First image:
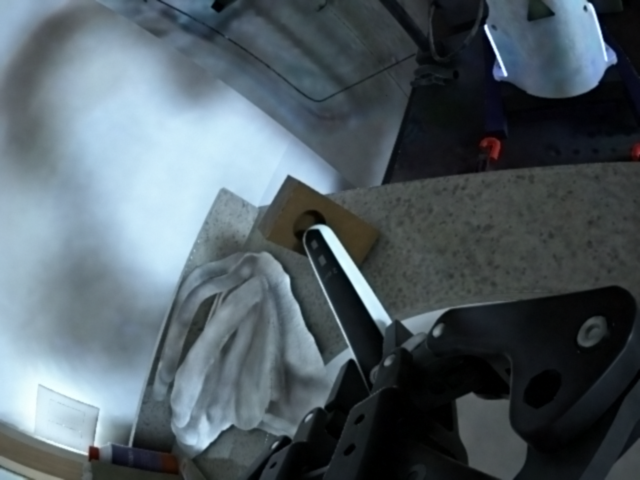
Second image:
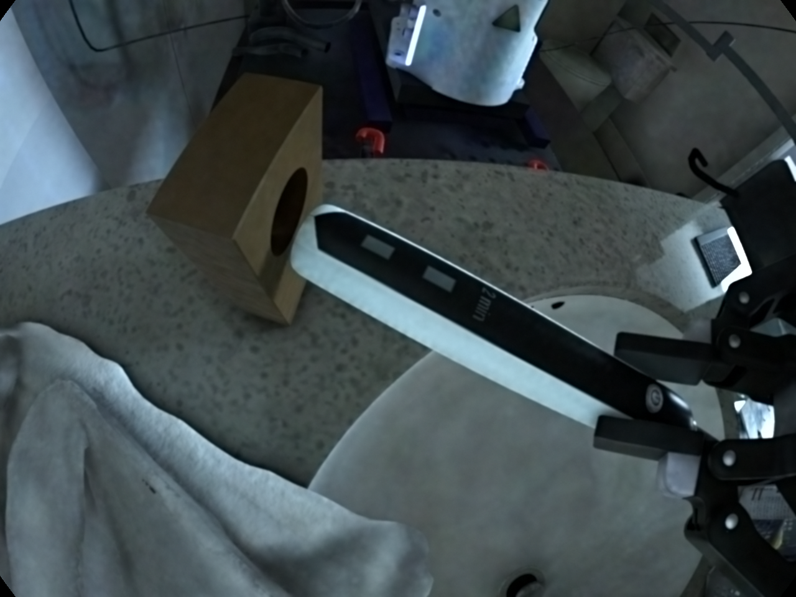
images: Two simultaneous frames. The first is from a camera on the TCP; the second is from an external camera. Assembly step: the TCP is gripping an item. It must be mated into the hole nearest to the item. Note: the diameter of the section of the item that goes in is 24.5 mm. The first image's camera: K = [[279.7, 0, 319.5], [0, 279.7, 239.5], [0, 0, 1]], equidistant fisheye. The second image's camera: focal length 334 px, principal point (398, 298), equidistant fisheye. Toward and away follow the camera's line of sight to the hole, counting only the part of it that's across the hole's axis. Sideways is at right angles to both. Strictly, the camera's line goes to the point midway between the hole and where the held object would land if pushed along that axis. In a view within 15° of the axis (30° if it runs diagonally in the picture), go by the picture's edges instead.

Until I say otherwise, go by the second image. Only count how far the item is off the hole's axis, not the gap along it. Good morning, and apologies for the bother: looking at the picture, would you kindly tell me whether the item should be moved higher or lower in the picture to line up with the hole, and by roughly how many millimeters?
Higher, by 5.4 mm

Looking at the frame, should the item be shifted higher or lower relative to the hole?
Higher

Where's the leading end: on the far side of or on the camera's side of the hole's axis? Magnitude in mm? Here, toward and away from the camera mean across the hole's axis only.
far side, 4.1 mm

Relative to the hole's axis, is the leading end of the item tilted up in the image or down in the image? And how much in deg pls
up, 8°

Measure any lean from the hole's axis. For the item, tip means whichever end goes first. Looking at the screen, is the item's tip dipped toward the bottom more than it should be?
No

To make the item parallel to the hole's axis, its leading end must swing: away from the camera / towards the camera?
towards

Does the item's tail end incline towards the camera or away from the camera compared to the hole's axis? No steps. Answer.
towards

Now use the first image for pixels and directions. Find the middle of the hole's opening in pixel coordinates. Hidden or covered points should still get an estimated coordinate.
(309, 227)

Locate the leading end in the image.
(317, 236)

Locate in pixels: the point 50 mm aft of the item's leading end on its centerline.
(339, 277)

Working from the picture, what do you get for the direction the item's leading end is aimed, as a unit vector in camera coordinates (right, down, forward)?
[-0.28, -0.52, 0.81]

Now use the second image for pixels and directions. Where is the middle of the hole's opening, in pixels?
(290, 212)

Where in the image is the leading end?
(309, 236)

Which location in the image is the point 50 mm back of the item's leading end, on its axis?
(456, 311)

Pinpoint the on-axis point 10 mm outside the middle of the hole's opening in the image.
(321, 221)

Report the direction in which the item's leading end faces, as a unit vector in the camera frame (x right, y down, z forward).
[-0.89, -0.46, 0.03]

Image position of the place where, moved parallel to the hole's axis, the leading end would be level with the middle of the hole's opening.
(288, 230)

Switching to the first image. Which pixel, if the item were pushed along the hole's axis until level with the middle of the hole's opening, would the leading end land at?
(313, 233)
